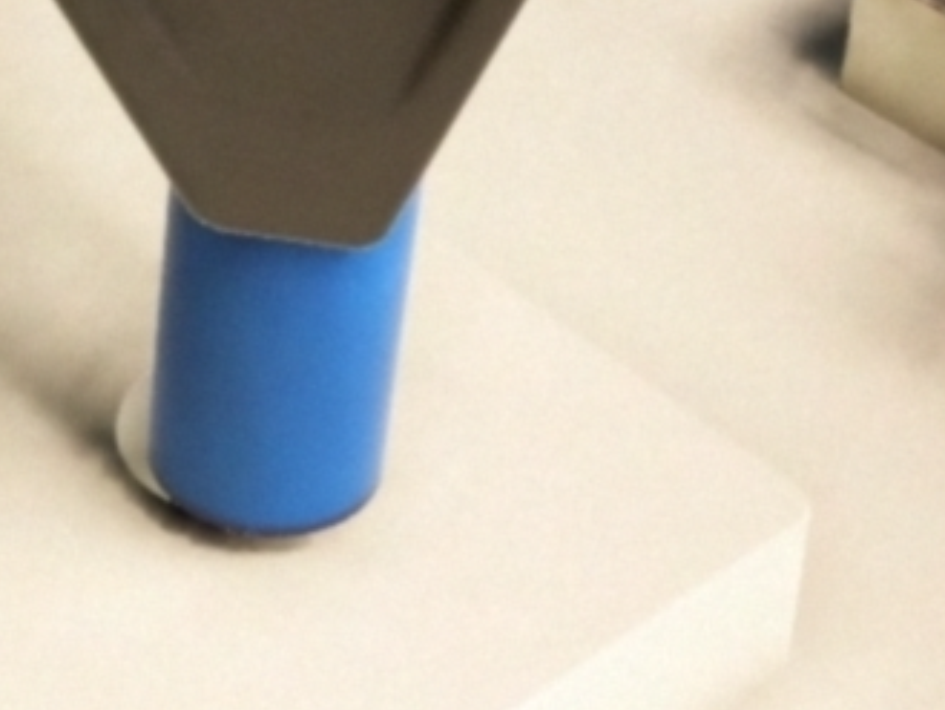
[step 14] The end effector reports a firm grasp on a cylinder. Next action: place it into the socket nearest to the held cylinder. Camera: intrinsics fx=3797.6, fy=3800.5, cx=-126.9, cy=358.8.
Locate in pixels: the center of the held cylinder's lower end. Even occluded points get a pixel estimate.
(264, 460)
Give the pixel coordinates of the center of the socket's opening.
(243, 428)
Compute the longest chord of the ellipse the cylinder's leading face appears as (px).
237
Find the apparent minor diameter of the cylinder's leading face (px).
158
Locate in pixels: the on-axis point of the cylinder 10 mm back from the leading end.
(277, 347)
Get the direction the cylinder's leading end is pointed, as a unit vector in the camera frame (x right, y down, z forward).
[-0.02, 0.75, 0.66]
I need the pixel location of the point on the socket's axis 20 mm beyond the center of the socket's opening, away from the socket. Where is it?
(247, 201)
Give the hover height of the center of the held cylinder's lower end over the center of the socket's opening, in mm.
2.4
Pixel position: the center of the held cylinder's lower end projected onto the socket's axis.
(243, 402)
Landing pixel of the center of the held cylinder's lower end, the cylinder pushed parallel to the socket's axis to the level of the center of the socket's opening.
(263, 486)
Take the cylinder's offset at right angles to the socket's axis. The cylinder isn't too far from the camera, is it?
No, it isn't.
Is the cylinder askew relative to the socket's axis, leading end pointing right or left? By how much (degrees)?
4° left
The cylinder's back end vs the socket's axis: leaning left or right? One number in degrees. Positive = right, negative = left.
4
